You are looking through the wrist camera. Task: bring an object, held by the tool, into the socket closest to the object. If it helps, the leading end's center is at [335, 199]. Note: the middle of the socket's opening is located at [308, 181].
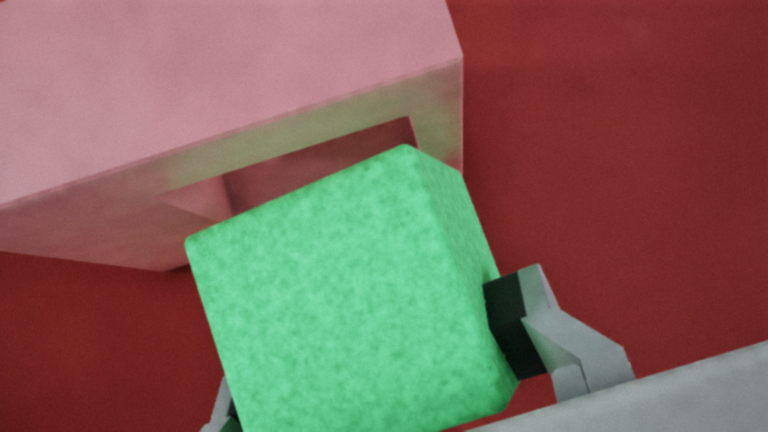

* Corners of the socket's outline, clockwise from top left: [149, 197], [410, 114], [425, 170], [236, 228]
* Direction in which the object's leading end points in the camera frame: [-0.34, -0.93, 0.14]
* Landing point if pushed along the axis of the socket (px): [328, 178]
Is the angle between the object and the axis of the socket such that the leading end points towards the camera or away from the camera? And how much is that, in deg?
Towards, 1°
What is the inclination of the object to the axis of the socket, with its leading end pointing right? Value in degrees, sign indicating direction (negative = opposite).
-3
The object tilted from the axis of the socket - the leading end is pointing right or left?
Left
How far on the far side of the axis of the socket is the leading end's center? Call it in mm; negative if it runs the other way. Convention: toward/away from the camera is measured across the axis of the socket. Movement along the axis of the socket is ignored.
2
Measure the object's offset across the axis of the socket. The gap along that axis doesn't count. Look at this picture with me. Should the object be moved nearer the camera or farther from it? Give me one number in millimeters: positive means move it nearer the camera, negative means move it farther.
+2 mm
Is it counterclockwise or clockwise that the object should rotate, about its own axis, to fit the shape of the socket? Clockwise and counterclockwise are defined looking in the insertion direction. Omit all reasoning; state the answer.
Clockwise
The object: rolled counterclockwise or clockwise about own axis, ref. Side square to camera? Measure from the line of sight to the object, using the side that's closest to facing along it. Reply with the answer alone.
Counterclockwise
